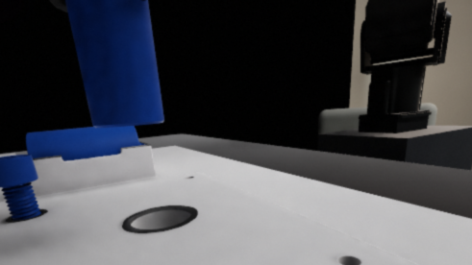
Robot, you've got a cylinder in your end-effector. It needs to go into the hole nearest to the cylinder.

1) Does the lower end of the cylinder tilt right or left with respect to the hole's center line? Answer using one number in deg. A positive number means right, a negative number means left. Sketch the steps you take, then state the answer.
Lower end at (130, 125)
20 mm back along its center line: (113, 28)
If it were straight, that would be at (111, 28)
The difference has a component of 1.5 px right
At about 4.94 px/mm, that's 1.5 / 4.94 = 0.3 mm
Its back end leans asin(0.3 / 20) = 1° that way, so its lower end points left
So: -1

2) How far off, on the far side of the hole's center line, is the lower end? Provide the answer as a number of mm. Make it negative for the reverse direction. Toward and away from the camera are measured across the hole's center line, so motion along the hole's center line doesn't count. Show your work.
Lower end at (130, 125), hole at (161, 217)
Gap along the axis ≈ 25.9 mm
Pushed straight in, it lands at (149, 224)
Its miss has a component of 5.4 px towards the camera
Scale that way ≈ 1.22 px/mm
Offset = 5.4 / 1.22 = 4.4 mm
So: -4.4

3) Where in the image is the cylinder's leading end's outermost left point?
(93, 127)

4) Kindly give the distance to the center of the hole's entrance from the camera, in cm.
8.2 cm

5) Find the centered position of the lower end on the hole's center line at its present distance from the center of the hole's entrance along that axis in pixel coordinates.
(144, 123)
